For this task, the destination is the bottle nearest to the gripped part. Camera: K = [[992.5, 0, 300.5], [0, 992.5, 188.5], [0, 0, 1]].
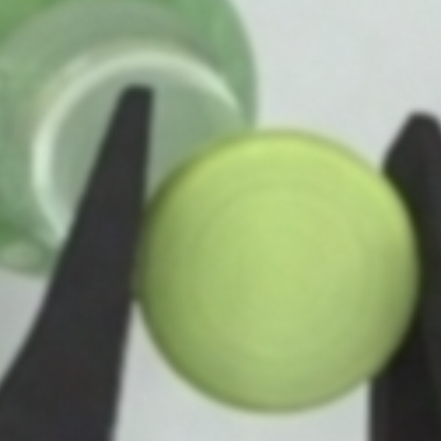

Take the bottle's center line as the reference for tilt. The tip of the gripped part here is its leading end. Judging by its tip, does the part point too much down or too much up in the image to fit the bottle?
down
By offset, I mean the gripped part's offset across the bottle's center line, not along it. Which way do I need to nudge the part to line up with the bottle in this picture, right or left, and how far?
Left, 5 mm
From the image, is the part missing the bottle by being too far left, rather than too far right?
No
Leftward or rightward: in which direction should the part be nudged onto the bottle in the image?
Leftward
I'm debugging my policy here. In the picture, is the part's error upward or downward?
Downward
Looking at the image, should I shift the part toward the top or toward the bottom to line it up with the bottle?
Shift it toward the top of the image.
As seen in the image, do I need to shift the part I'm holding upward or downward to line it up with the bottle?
upward
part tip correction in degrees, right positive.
-16.5
